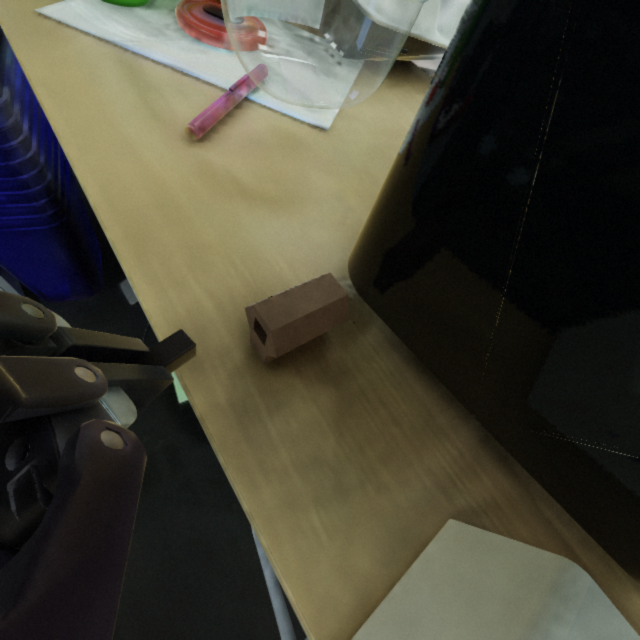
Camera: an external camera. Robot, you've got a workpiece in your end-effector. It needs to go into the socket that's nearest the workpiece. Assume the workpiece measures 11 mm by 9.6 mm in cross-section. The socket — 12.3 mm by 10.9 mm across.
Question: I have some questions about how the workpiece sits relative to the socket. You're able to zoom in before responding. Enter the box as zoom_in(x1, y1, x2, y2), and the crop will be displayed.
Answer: zoom_in(80, 220, 290, 430)
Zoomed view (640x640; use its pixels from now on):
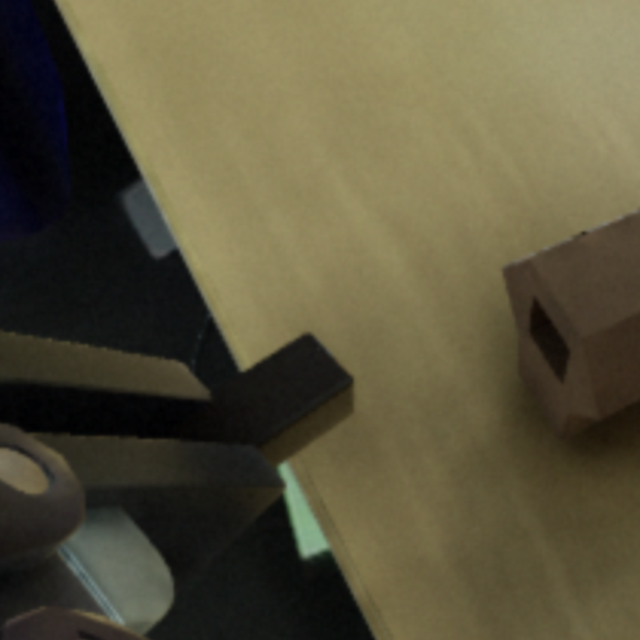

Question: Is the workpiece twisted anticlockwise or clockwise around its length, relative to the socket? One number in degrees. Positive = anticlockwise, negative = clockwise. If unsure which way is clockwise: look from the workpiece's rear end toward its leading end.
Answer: -3

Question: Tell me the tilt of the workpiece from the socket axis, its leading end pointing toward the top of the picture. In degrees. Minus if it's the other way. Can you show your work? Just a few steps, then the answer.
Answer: Leading end at (334, 371)
10 mm back along its center line: (266, 416)
If it were straight, that would be at (257, 404)
The difference has a component of 14.6 px toward the bottom of the picture
At about 7.85 px/mm, that's 14.6 / 7.85 = 1.9 mm
Its rear end leans asin(1.9 / 10) = 11° that way, so its leading end points toward the top of the picture
Answer: 11

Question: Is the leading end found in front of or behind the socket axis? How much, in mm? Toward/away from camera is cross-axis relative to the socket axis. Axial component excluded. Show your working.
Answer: Leading end at (334, 371), socket at (548, 341)
Gap along the axis ≈ 29.6 mm
Pushed straight in, it lands at (531, 285)
Its miss has a component of 8.0 px toward the viewer
Scale that way ≈ 1.99 px/mm
Offset = 8.0 / 1.99 = 4.0 mm
Answer: In front, 4.0 mm

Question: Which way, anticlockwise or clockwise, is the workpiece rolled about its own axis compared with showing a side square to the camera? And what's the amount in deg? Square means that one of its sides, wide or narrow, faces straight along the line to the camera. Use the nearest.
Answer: Anticlockwise, 22 degrees

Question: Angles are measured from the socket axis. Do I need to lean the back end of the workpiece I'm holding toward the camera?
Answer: No.

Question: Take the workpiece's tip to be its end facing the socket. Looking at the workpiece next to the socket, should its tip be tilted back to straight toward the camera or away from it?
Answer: Its tip should be tilted back toward the camera.

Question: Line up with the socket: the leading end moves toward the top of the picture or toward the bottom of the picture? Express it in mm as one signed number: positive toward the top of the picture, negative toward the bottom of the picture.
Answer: -8.6

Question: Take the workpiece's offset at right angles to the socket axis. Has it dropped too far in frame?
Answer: No

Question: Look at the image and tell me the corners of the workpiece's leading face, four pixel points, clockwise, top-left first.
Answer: (308, 327), (357, 379), (358, 412), (313, 364)

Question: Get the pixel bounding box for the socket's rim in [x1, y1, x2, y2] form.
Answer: [528, 293, 570, 386]

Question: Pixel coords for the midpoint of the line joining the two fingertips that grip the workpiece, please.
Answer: (176, 479)

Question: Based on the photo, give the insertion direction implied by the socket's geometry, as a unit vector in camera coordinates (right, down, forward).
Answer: [0.79, -0.40, 0.47]

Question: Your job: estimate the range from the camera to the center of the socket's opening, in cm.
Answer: 14.5 cm

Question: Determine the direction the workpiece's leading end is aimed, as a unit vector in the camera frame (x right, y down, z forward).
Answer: [0.63, -0.54, 0.56]
